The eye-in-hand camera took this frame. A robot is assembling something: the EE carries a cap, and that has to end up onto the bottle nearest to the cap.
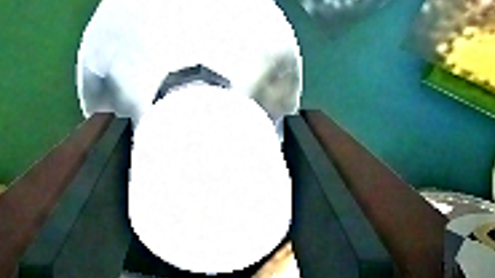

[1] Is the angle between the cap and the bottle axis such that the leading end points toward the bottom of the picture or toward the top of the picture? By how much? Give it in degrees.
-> Up, 12.4°

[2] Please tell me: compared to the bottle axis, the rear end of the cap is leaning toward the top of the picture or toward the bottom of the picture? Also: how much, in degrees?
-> Down, 12.4°

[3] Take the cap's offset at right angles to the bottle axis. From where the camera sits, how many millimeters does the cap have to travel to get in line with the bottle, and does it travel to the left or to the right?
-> 2 mm, to the left

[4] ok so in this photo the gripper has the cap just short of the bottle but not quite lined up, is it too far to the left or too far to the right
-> too far to the right

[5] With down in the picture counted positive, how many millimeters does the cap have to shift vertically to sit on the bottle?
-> 3 mm

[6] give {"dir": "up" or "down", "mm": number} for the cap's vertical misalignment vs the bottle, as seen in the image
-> {"dir": "up", "mm": 3}

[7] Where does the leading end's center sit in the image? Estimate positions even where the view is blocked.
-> (205, 154)

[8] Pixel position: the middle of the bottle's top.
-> (195, 121)

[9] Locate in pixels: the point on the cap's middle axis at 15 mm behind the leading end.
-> (206, 198)

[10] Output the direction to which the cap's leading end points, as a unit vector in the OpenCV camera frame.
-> [-0.02, -0.54, 0.84]

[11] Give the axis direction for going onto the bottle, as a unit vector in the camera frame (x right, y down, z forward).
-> [-0.02, -0.35, 0.94]

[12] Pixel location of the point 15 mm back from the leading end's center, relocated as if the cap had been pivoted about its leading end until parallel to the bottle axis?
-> (206, 181)

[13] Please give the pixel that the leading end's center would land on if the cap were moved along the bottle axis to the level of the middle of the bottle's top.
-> (203, 110)

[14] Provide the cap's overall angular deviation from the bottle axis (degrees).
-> 12.4°
